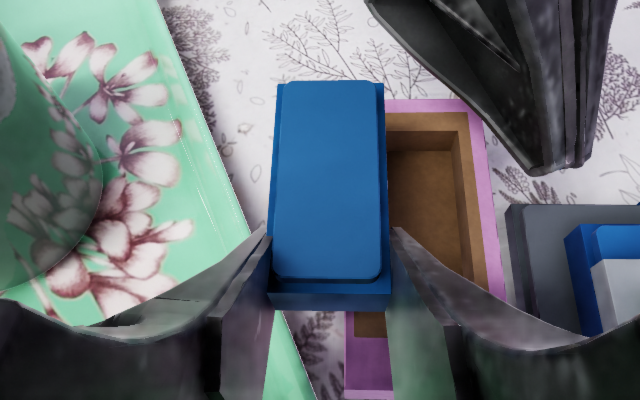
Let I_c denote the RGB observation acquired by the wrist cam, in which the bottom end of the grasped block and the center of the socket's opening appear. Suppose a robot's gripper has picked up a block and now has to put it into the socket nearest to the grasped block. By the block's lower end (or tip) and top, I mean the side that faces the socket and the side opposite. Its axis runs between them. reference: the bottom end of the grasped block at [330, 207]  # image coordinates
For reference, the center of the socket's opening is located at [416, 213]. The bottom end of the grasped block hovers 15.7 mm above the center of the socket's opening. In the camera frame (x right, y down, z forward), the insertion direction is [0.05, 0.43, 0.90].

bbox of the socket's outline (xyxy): [364, 130, 478, 312]
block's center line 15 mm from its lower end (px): [328, 184]
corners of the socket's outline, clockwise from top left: [364, 131], [458, 130], [478, 312], [367, 310]
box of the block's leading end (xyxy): [271, 119, 385, 312]
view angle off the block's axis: 24 degrees
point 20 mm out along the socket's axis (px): [424, 186]
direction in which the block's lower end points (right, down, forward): [0.04, 0.42, 0.90]
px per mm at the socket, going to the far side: 2.7
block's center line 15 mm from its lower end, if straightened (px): [328, 184]
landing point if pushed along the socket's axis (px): [331, 226]
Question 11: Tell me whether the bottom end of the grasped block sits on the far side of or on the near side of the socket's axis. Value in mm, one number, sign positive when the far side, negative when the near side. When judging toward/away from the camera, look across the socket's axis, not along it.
-8.5
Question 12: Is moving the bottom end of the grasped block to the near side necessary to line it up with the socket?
no
